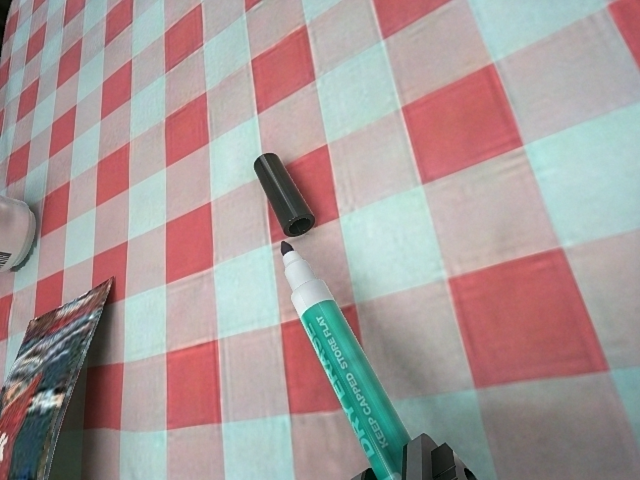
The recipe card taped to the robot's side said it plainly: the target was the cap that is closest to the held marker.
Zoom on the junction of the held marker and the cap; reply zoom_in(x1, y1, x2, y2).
zoom_in(200, 180, 330, 310)
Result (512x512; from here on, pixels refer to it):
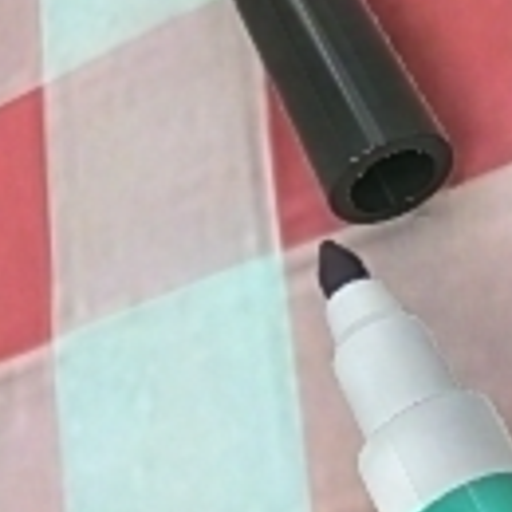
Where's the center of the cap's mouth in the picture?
x=393, y=181
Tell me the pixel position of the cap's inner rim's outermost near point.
x=382, y=158
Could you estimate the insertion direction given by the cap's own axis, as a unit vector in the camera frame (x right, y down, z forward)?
[-0.42, -0.77, 0.48]
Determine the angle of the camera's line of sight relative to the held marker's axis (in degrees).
55
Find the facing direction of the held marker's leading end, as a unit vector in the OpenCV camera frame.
[-0.43, -0.72, 0.54]
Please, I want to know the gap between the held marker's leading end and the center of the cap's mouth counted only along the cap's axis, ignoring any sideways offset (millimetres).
12
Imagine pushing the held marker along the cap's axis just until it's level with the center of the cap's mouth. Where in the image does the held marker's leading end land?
x=286, y=163
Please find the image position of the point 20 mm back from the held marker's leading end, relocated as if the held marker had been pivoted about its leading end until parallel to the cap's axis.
x=399, y=394
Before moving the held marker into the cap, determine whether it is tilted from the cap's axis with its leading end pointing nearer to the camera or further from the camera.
further
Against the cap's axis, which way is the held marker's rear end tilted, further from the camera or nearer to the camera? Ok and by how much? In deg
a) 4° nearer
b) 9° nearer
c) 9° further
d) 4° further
a
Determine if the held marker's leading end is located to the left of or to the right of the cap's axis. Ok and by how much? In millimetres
10 mm left
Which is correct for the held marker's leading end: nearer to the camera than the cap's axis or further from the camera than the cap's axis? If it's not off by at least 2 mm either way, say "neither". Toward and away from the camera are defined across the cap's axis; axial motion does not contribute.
nearer
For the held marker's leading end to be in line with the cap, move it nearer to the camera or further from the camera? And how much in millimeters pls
14 mm further
